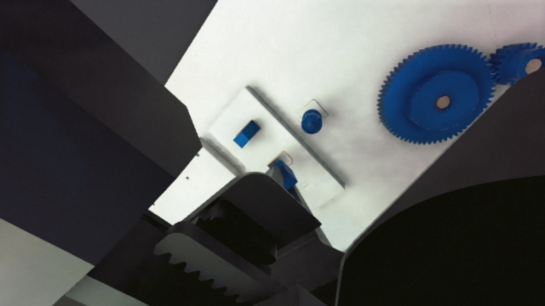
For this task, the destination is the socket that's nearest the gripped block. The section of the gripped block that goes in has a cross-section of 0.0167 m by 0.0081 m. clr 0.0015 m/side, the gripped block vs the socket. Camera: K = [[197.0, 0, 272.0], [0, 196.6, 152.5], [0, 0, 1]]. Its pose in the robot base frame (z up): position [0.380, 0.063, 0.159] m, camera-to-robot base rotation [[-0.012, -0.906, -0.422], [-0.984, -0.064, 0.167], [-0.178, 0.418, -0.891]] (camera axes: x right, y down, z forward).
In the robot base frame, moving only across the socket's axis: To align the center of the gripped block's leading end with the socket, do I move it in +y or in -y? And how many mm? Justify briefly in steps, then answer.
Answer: Move right ≈ 2.2 mm, along [-0.27, -0.96, 0.00]
Move away from the camera ≈ 1.2 mm, along [-0.96, 0.27, 0.00]
y: 2.2 × -0.96 + 1.2 × 0.27 = -1.8 mm
So: 1.8 mm -y

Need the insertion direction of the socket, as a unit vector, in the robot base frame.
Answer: [0.00, 0.00, -1.00]

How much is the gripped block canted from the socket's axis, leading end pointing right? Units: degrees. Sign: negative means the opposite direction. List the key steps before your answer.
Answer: Leading end at (275, 169)
10 mm back along its center line: (276, 175)
If it were straight, that would be at (273, 176)
The difference has a component of 3.4 px right
At about 1.38 px/mm, that's 3.4 / 1.38 = 2.5 mm
Its rear end leans asin(2.5 / 10) = 14° that way, so its leading end points left
So: -14

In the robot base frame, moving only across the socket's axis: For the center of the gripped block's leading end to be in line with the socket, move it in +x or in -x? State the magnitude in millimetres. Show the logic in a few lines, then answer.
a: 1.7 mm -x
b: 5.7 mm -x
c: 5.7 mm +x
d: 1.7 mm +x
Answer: Move right ≈ 2.2 mm, along [-0.27, -0.96, 0.00]
Move away from the camera ≈ 1.2 mm, along [-0.96, 0.27, 0.00]
x: 2.2 × -0.27 + 1.2 × -0.96 = -1.7 mm
So: a

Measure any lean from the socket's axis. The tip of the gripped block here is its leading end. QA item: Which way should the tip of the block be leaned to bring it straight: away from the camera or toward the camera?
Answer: The tip should be leaned 9° toward the camera.

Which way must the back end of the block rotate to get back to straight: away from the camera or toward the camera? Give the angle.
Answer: Away from the camera, 9°
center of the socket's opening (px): (280, 163)
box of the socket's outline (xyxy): [268, 152, 291, 172]
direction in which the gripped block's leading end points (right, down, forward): [-0.10, -0.34, 0.93]
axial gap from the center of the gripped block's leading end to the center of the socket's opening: 14.0 mm
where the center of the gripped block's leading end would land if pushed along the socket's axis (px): (278, 161)
